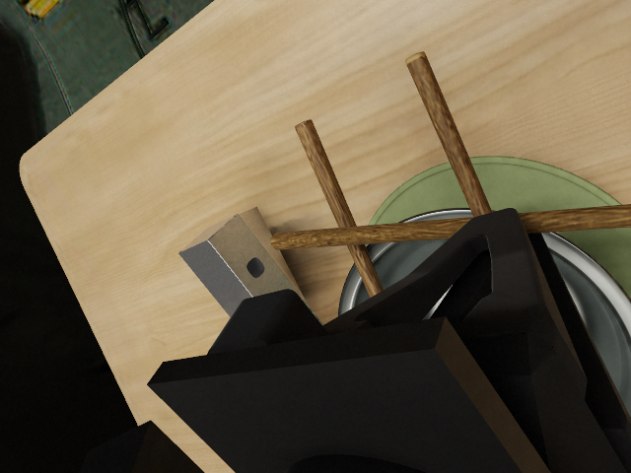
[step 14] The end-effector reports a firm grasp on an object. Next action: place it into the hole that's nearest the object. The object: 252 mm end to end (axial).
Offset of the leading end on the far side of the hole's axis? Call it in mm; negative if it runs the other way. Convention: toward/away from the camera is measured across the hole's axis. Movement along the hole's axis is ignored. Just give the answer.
-0.6

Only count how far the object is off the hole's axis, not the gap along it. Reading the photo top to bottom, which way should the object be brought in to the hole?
Toward the bottom

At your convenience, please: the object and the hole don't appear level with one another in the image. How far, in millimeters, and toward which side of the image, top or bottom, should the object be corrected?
Toward the bottom, 8.7 mm

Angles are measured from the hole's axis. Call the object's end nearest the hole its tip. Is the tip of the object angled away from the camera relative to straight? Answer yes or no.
yes

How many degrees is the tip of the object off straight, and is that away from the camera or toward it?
4°, away from the camera

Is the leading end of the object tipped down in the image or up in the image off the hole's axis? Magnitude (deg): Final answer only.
Up, 9 degrees

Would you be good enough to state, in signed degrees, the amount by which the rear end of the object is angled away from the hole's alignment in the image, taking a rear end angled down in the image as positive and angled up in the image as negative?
+9°

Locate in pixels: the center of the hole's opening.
(255, 267)

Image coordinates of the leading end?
(276, 241)

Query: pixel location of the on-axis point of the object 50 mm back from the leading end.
(342, 236)

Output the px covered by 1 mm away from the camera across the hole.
1.7

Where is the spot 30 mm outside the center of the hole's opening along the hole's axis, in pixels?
(288, 256)

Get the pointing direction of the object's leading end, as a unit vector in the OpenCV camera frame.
[-0.59, 0.05, 0.81]

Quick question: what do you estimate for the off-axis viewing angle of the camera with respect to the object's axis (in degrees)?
32 degrees

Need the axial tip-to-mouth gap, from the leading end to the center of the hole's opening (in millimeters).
25.9 mm

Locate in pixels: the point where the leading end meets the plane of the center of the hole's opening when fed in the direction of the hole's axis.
(249, 251)

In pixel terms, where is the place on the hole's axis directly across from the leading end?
(284, 258)
